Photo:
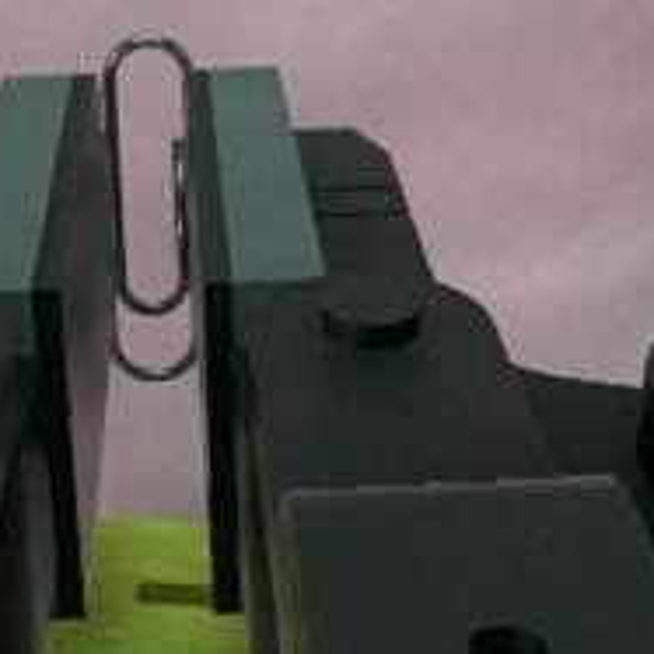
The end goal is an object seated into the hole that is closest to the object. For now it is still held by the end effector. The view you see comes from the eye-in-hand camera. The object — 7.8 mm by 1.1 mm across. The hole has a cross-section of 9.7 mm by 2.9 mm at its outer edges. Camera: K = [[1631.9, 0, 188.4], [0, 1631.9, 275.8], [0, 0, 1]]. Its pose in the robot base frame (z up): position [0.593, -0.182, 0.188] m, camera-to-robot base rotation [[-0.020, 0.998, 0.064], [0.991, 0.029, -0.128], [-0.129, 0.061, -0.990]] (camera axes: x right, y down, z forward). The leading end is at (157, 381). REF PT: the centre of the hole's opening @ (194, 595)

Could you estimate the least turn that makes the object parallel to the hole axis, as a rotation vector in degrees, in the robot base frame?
[0, 3, -1]

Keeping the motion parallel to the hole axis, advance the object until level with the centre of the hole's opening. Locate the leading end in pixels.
(164, 547)

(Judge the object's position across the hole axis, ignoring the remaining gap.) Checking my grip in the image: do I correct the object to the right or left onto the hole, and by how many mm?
Right, 2 mm

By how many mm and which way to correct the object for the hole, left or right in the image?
2 mm right

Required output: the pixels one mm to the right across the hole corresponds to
12.4

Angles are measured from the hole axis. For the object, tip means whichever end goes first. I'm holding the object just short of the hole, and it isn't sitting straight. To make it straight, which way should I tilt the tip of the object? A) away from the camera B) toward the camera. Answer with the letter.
A

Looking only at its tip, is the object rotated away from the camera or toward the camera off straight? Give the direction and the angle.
Toward the camera, 3°

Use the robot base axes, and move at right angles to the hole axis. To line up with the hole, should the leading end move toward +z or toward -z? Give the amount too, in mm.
6 mm +z

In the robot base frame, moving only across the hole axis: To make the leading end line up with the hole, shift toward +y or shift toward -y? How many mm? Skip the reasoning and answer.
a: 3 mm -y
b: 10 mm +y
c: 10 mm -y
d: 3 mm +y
d

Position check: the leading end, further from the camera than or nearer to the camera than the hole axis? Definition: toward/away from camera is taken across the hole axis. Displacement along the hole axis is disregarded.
further

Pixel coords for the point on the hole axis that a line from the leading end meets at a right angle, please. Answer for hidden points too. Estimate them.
(188, 424)

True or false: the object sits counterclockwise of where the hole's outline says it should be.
True.

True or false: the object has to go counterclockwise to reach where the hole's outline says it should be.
False.

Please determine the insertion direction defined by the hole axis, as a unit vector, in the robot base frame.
[0.92, 0.00, -0.38]

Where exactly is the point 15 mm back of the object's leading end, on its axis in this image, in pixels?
(148, 206)

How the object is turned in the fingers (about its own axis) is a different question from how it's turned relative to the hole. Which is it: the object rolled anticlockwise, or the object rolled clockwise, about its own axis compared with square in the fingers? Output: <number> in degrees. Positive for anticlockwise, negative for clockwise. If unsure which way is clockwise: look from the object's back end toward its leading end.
1

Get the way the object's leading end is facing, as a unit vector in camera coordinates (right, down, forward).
[0.03, 0.92, 0.39]

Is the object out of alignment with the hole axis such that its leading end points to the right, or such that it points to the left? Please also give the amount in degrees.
0 degrees

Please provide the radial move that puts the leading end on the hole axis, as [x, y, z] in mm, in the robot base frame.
[2.4, 3.3, 5.8]
